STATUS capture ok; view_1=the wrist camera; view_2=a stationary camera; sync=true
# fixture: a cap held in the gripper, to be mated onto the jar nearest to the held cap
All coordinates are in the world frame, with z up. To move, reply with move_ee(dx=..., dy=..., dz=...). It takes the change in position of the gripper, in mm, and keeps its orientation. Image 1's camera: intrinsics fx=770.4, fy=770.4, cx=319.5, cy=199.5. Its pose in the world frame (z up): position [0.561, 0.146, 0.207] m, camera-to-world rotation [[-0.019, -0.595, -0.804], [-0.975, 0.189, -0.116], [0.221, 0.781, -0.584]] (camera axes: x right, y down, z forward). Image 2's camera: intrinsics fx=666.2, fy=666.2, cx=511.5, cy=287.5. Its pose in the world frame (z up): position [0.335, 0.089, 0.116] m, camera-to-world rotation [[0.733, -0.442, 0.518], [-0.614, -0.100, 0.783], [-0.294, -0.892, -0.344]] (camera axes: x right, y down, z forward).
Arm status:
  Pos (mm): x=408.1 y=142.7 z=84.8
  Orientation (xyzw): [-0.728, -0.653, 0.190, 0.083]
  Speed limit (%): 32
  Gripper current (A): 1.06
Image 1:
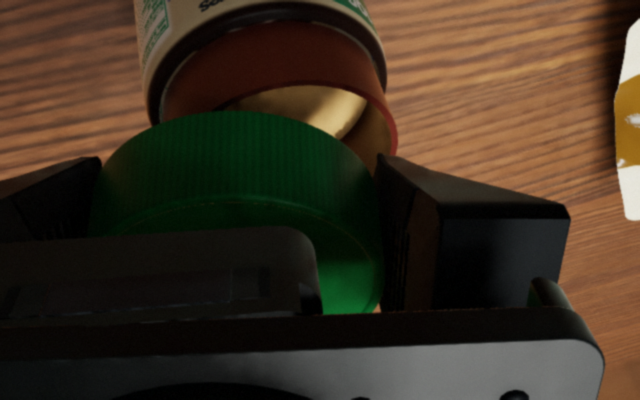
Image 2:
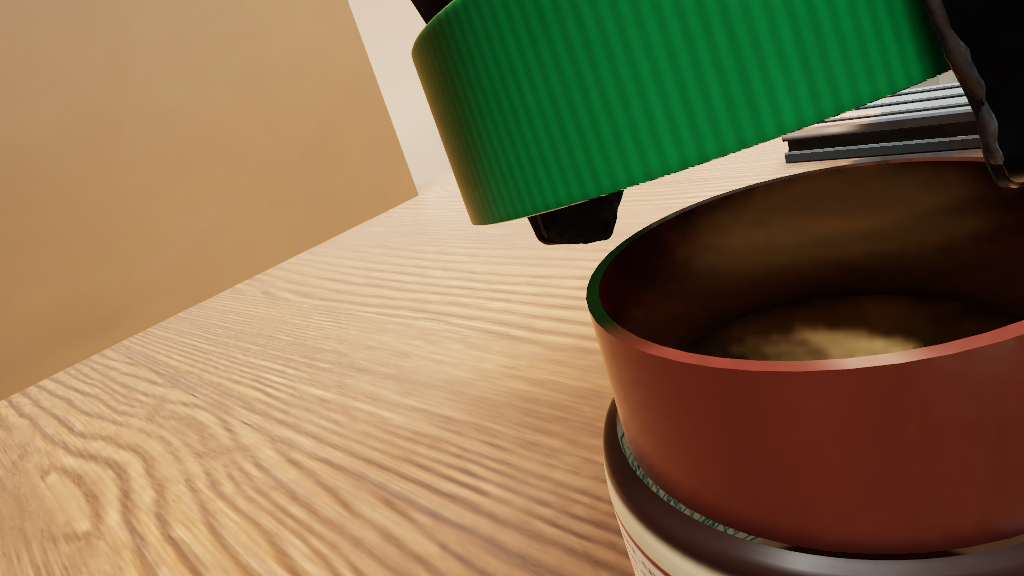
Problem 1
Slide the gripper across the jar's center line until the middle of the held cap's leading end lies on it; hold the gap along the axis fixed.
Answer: move_ee(dx=-2.3, dy=-14.9, dz=0.0)
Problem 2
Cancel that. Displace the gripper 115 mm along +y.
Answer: move_ee(dx=0.0, dy=115.0, dz=0.0)
